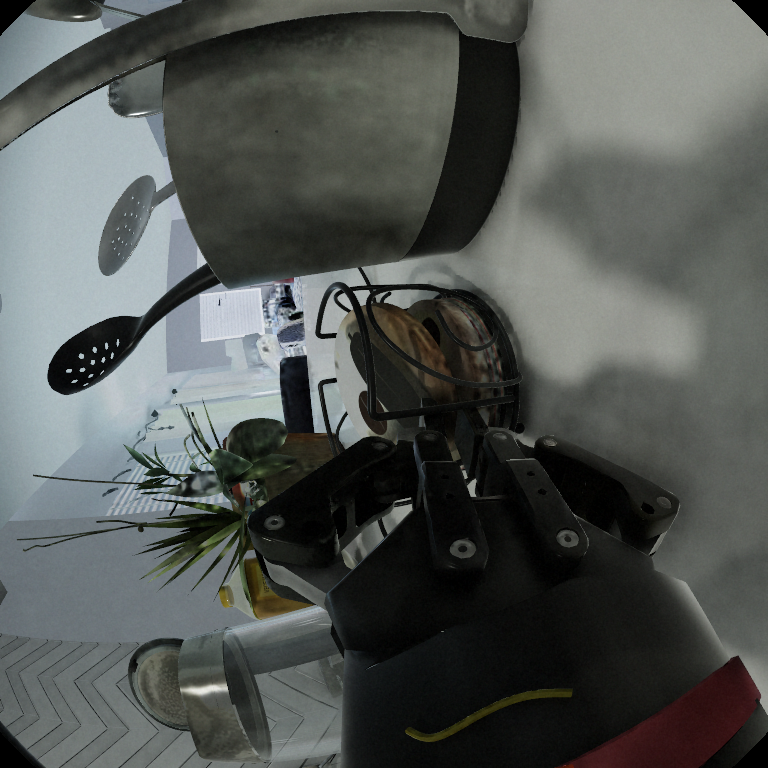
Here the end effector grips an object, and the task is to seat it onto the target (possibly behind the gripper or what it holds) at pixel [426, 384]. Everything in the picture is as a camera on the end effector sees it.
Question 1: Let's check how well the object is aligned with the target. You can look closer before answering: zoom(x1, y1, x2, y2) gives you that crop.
zoom(200, 230, 550, 580)
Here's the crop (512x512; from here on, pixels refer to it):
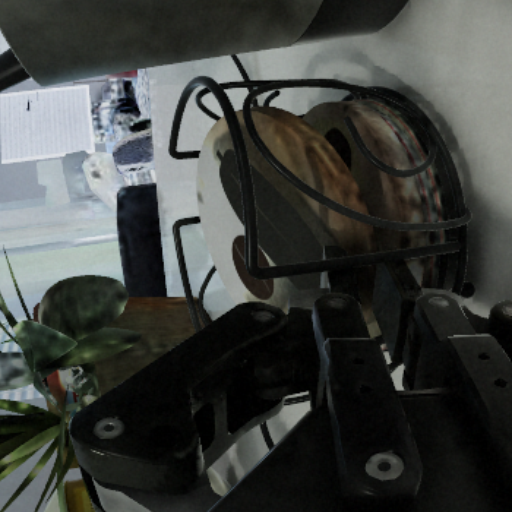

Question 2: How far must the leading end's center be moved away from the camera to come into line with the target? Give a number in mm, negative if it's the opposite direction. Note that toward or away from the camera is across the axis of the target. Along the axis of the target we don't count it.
-1

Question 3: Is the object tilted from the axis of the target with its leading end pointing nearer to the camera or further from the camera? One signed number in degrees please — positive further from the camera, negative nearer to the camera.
12

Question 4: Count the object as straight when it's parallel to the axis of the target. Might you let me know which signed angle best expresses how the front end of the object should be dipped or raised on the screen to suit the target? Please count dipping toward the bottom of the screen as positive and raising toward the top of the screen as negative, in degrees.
+12°

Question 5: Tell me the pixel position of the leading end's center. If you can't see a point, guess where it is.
(283, 231)

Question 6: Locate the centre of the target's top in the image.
(331, 225)

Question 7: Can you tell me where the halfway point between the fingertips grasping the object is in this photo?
(356, 274)

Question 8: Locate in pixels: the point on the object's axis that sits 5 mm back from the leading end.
(273, 235)

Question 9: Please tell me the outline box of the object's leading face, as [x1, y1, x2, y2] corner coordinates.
[213, 105, 380, 346]

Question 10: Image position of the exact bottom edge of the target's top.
(347, 345)

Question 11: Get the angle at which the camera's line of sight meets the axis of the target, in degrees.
62°

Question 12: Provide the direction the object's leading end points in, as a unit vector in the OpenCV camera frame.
[0.78, -0.31, 0.54]

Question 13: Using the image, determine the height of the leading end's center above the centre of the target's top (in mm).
21 mm

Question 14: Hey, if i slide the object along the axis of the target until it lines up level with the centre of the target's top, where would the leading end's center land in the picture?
(330, 224)

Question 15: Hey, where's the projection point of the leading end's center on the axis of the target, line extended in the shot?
(284, 232)
